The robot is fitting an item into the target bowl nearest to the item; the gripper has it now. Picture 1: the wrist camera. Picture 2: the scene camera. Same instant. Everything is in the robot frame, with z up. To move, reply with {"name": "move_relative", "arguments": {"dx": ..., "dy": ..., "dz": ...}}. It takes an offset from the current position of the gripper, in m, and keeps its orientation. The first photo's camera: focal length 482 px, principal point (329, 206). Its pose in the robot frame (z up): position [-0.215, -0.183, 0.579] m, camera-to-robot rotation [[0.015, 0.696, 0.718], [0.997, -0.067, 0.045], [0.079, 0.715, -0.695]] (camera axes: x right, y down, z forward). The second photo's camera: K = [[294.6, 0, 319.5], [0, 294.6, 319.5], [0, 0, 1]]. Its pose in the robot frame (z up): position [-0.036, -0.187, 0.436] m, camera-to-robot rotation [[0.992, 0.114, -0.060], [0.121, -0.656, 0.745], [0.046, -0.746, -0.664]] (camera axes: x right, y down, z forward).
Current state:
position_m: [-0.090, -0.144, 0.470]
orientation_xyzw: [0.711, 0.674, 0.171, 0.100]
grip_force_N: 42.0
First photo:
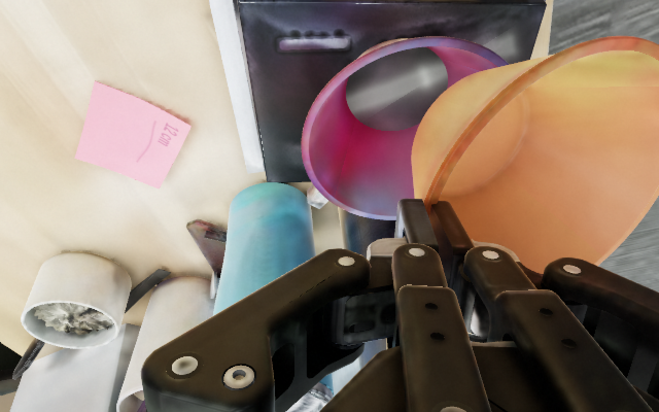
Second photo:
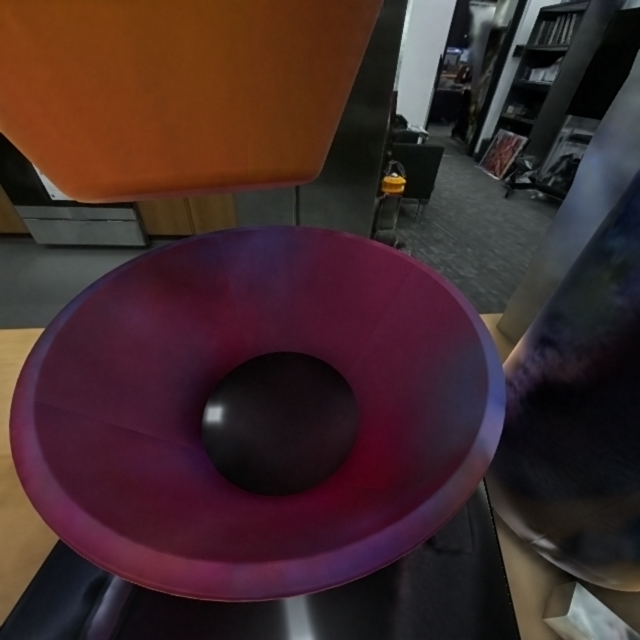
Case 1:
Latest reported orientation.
[0.711, 0.674, 0.171, 0.100]

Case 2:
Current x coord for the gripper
-0.090

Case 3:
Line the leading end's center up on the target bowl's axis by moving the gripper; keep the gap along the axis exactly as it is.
{"name": "move_relative", "arguments": {"dx": 0.024, "dy": -0.018, "dz": 0.000}}
